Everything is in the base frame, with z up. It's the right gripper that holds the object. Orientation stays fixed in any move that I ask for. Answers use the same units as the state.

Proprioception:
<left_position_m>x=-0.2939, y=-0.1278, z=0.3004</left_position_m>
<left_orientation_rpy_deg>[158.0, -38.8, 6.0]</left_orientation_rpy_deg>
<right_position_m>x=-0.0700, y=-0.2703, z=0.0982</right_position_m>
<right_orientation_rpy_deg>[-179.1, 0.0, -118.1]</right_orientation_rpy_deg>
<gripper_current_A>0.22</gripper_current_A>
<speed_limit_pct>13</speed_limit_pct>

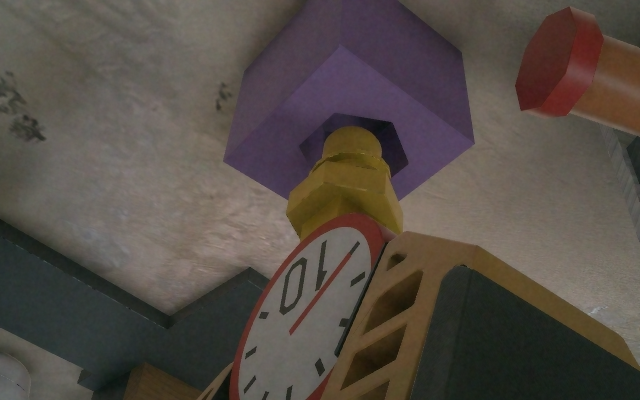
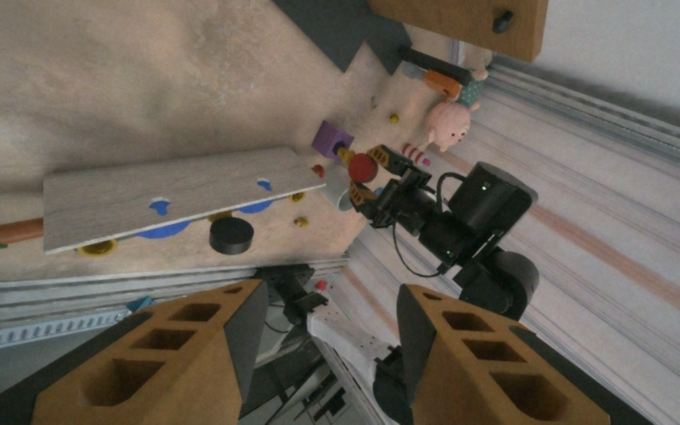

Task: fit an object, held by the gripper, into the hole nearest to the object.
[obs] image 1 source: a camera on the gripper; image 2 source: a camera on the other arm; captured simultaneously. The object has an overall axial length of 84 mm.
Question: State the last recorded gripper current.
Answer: 0.22 A
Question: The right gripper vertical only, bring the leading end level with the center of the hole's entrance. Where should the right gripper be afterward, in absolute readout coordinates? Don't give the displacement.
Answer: x=-0.0700, y=-0.2703, z=0.0962
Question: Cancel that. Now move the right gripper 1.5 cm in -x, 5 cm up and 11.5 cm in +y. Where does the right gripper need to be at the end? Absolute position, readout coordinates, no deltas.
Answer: x=-0.0850, y=-0.1553, z=0.1482
